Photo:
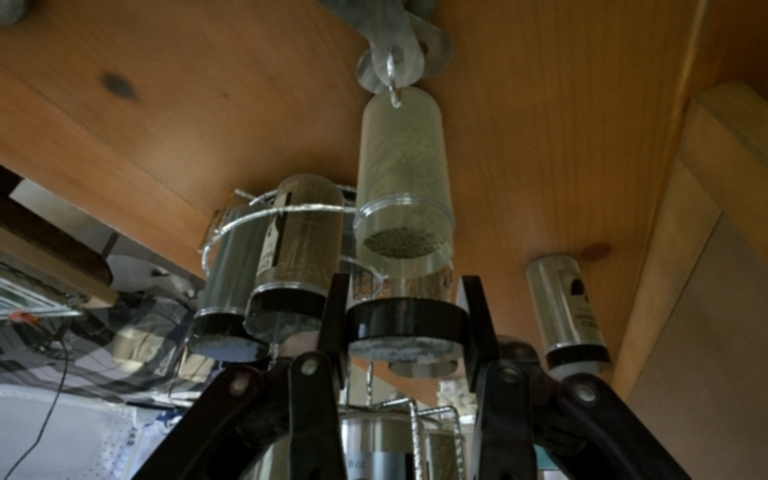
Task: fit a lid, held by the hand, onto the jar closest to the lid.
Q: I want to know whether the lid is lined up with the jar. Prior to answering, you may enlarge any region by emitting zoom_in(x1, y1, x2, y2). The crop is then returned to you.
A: zoom_in(300, 220, 490, 410)
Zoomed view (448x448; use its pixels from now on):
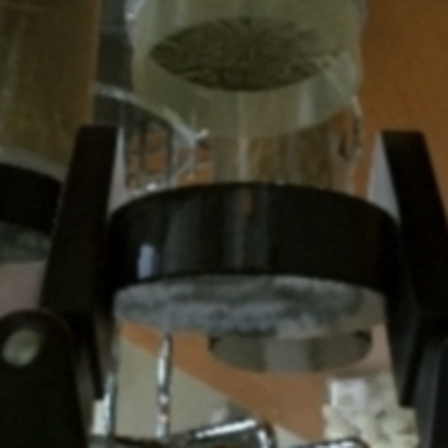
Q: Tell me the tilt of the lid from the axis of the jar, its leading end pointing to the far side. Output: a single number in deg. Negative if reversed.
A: -6
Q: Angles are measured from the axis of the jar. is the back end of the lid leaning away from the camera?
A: yes
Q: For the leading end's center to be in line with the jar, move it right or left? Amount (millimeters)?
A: Left, 0.2 mm
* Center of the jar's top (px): [246, 82]
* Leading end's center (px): [250, 230]
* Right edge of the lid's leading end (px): [397, 232]
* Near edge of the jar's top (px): [244, 11]
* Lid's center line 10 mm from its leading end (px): [250, 295]
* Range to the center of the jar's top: 14.8 cm
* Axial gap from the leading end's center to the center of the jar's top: 27.6 mm
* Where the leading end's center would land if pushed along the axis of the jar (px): [247, 82]
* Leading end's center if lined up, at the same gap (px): [249, 230]
